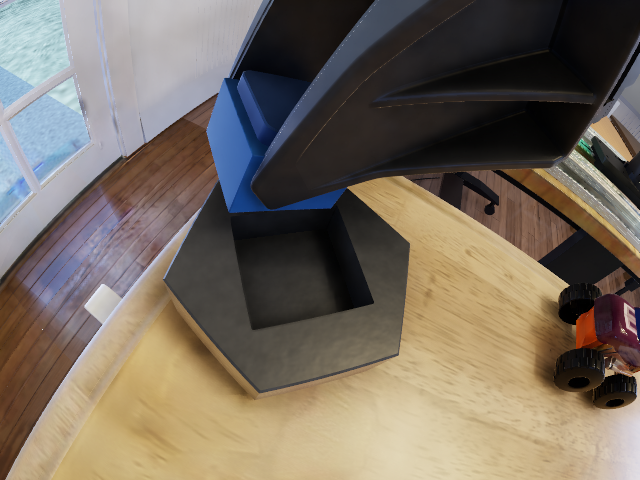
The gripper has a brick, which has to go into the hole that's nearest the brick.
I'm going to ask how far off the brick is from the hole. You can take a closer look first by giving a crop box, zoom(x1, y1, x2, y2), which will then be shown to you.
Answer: zoom(90, 50, 450, 410)
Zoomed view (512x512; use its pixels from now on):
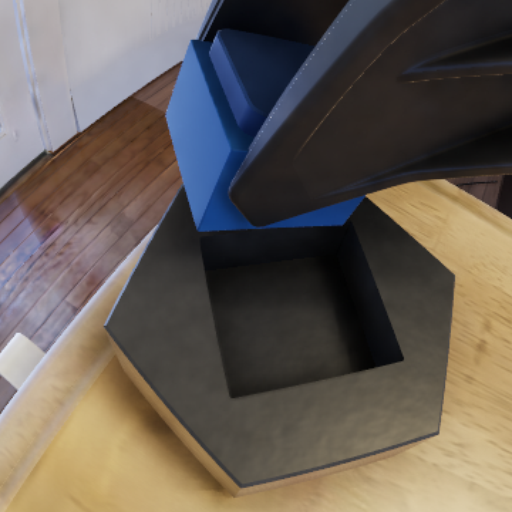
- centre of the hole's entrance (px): [298, 297]
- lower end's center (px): [252, 168]
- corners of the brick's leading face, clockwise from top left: [164, 114], [291, 124], [343, 226], [197, 232]
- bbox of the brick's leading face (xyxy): [164, 114, 343, 232]

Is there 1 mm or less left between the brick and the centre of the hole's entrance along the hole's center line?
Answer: no
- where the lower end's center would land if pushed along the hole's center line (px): [245, 209]
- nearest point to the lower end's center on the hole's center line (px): [312, 262]

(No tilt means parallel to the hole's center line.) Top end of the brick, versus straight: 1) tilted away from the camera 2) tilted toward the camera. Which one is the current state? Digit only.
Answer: 1

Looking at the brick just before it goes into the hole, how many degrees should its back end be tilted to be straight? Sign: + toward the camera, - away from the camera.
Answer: +7°

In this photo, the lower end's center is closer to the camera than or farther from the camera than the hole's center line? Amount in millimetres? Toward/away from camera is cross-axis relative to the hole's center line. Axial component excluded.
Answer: 19.6 mm farther

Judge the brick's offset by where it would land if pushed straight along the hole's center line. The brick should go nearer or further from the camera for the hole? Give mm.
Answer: Nearer, 19.6 mm.

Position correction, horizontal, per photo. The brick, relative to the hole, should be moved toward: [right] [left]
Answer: Right

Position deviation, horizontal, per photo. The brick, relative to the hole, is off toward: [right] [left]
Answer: Left

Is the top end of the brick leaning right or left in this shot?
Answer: Right.

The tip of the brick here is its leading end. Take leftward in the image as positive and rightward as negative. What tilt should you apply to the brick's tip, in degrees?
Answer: -13°

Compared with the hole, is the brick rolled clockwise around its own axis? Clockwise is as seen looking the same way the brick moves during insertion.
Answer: no

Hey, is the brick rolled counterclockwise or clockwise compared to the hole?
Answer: counterclockwise
